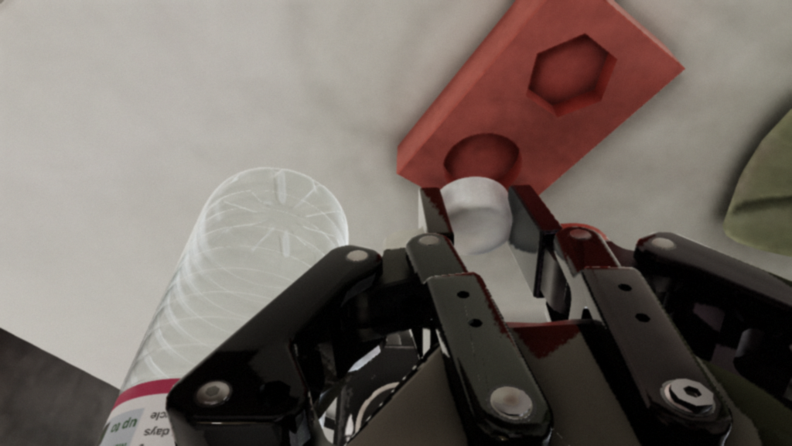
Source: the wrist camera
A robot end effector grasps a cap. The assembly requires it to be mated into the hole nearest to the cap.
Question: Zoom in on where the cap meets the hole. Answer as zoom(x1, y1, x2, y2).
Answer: zoom(390, 80, 580, 270)
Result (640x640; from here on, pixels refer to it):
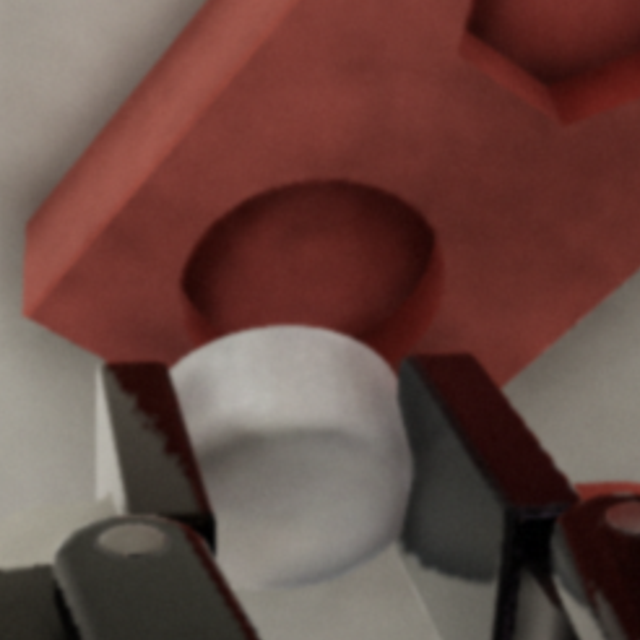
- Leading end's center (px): (271,421)
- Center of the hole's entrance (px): (311,291)
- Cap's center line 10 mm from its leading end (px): (281,492)
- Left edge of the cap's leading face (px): (142,442)
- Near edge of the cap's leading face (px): (255,328)
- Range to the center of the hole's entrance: 18.5 cm
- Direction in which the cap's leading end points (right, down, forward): [-0.01, -0.74, 0.67]
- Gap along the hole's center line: 15.3 mm
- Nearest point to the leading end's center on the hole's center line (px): (326,381)
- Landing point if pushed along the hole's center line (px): (259,331)

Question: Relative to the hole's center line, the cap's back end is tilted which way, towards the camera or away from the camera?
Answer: Away

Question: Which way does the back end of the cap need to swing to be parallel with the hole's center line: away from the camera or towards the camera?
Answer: Towards

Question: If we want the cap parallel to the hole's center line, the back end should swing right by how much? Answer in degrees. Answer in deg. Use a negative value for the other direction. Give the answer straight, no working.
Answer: -1

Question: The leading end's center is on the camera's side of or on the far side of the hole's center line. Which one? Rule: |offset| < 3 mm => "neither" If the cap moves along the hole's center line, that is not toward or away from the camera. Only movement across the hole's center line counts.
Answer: Far side

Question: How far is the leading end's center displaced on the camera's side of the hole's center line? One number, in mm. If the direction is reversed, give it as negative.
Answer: -4.4
